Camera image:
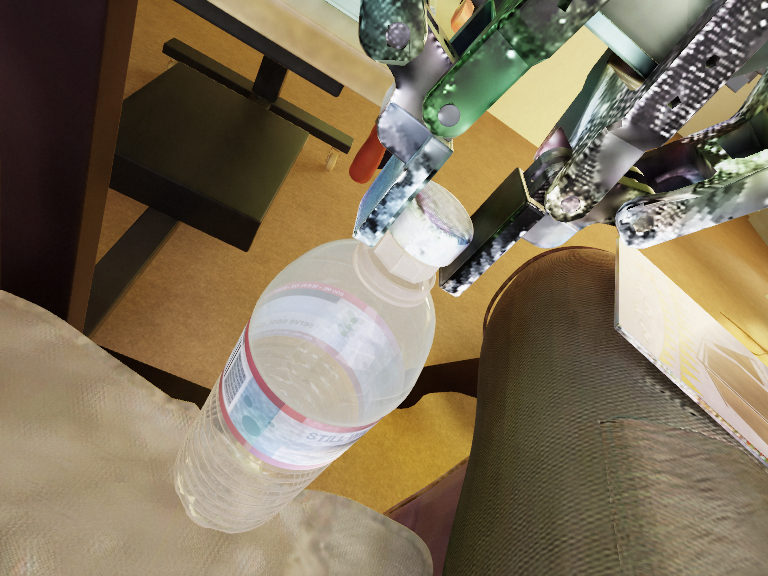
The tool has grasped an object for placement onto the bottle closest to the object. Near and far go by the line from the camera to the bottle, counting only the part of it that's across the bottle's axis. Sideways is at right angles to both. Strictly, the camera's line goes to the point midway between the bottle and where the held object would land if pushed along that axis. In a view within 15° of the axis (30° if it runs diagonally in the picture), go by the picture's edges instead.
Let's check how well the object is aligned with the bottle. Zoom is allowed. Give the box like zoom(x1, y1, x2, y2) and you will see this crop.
zoom(360, 160, 490, 290)
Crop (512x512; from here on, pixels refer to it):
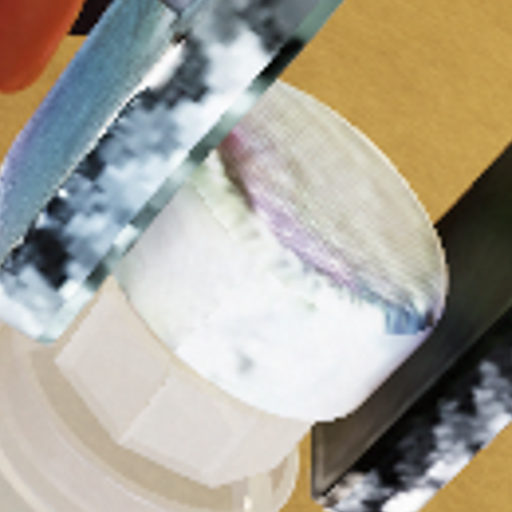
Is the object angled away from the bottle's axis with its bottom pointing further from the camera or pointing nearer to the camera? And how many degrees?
Further, 0.1°
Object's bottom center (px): (235, 283)
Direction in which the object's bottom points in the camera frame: [-0.55, 0.57, 0.61]
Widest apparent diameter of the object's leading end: 346 px
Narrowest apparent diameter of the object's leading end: 175 px
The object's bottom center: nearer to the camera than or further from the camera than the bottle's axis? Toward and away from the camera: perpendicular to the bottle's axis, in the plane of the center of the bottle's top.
Further
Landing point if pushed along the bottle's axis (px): (223, 298)
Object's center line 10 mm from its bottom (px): (315, 197)
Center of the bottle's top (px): (219, 317)
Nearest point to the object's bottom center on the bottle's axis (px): (231, 302)
